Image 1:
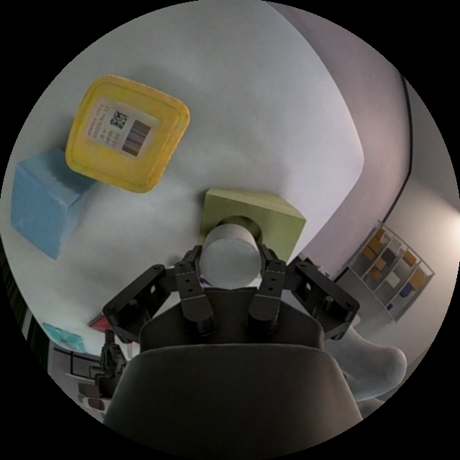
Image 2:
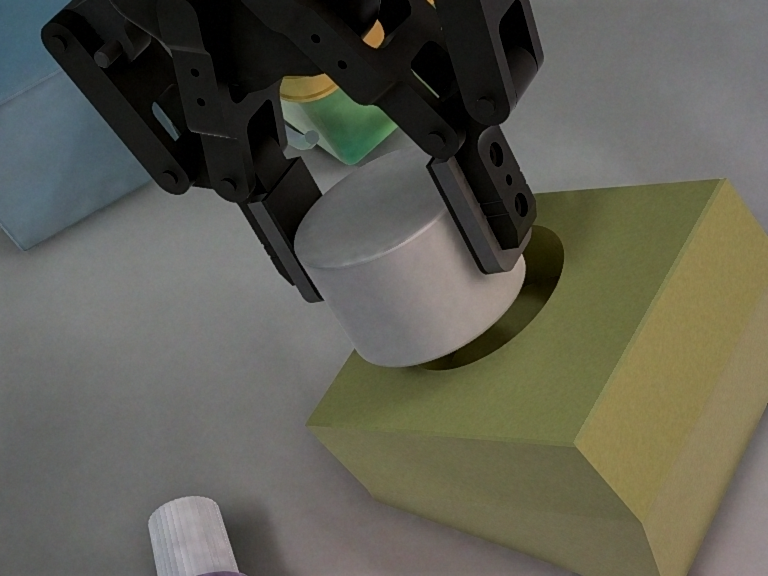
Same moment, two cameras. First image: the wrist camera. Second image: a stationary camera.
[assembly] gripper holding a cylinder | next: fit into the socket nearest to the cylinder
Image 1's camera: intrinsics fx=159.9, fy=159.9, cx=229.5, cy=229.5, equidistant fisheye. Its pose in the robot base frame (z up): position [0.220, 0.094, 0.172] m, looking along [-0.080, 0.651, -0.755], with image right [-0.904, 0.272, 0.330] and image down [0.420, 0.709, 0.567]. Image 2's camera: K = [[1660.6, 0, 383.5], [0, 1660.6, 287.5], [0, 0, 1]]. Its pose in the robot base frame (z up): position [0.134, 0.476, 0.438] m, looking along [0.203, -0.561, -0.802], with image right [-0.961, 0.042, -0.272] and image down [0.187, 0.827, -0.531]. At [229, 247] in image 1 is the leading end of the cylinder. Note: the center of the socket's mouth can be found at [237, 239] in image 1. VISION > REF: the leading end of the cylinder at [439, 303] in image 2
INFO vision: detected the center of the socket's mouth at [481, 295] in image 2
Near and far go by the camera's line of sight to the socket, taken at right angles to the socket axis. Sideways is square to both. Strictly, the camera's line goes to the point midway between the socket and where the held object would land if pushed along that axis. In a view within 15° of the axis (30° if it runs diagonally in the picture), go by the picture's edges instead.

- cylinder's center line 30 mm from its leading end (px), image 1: [230, 262]
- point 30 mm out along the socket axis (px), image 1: [235, 255]
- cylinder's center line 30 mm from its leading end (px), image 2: [391, 222]
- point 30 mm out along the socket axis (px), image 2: [421, 224]
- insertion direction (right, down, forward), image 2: [0.58, 0.66, 0.48]
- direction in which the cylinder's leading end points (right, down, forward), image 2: [0.46, 0.75, 0.48]
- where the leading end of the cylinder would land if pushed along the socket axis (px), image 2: [453, 319]
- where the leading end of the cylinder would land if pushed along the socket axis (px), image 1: [230, 244]
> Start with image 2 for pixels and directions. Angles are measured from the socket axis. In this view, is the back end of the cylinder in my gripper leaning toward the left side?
No
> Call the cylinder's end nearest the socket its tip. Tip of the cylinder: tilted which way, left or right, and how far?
9° to the left
